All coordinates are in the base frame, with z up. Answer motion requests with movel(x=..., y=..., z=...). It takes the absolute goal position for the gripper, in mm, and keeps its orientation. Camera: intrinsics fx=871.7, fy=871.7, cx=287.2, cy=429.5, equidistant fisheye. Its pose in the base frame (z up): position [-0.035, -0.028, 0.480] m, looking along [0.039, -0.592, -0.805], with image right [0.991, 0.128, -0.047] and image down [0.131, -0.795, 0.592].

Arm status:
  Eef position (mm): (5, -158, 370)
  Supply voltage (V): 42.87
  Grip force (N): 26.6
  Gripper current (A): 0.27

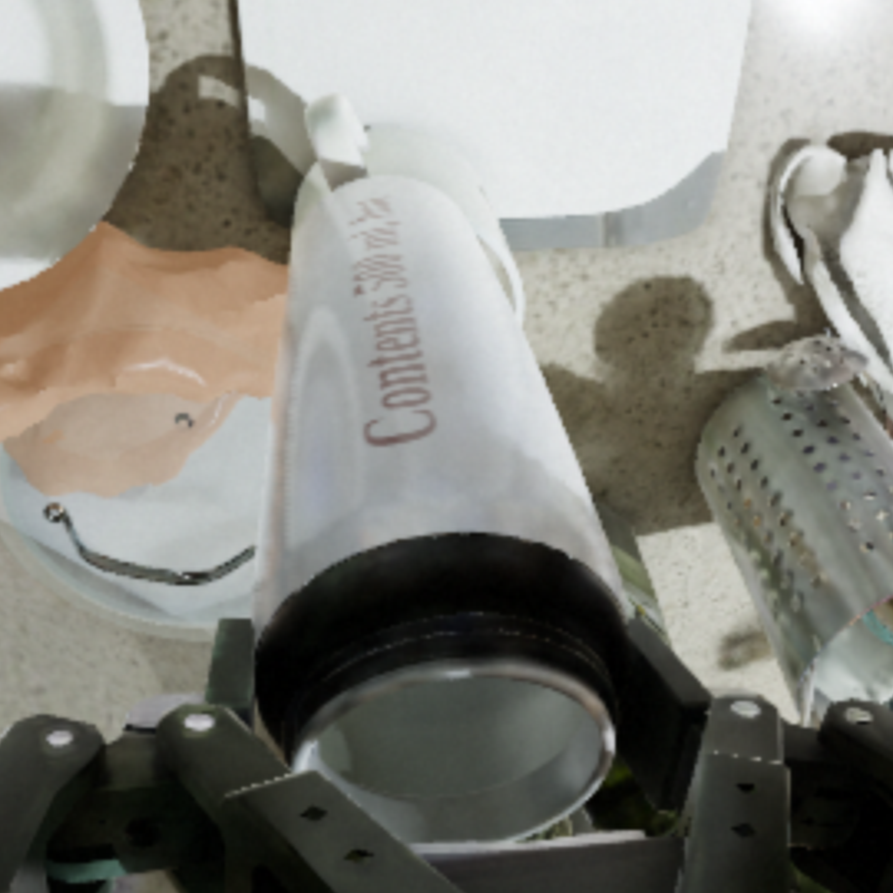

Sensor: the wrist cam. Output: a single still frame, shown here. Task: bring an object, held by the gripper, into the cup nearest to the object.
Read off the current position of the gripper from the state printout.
(5, -158, 370)
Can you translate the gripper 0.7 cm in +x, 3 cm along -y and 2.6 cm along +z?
movel(x=12, y=-188, z=396)
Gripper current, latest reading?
0.27 A
